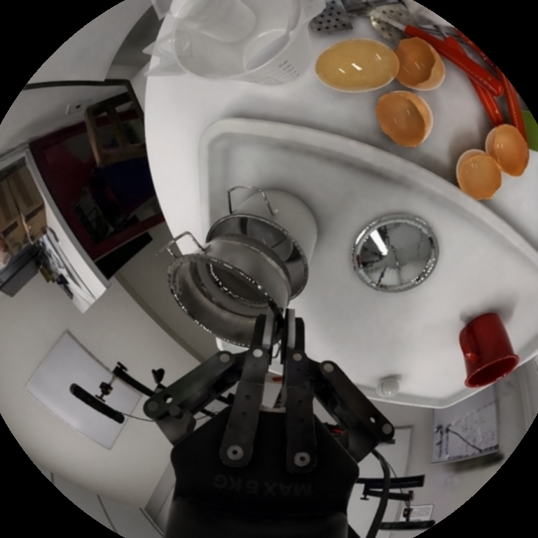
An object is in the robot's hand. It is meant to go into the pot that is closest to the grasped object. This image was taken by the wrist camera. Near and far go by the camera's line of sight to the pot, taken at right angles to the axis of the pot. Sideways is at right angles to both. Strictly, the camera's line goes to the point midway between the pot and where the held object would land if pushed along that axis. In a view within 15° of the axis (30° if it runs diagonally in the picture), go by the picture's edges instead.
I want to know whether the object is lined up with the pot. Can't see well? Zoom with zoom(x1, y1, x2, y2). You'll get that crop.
zoom(180, 170, 350, 340)
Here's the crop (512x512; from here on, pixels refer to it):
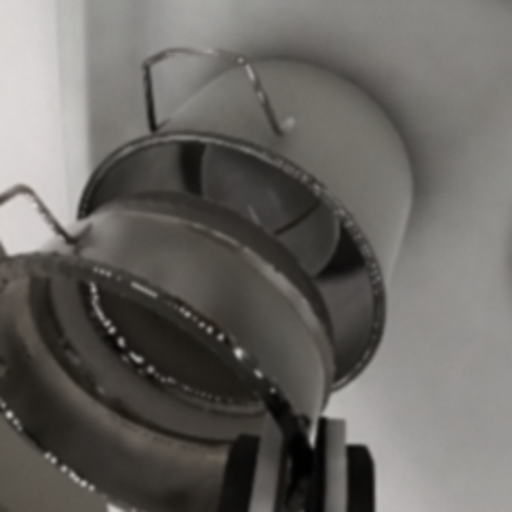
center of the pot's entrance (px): x=218, y=288
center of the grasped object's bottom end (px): x=199, y=310
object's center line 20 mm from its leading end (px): x=169, y=356
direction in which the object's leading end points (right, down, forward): [0.34, -0.61, 0.72]
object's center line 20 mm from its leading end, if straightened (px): x=170, y=357
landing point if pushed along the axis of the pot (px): x=204, y=303
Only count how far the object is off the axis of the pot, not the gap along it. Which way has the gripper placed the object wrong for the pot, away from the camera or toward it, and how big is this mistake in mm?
Away from the camera, 8.3 mm.
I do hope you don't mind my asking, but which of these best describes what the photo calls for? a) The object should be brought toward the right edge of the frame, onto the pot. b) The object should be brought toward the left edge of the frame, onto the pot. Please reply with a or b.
a
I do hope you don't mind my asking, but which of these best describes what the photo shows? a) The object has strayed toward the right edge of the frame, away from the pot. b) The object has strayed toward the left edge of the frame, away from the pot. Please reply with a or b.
b
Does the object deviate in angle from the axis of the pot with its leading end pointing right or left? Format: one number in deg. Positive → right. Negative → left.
1
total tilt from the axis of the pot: 1 degree
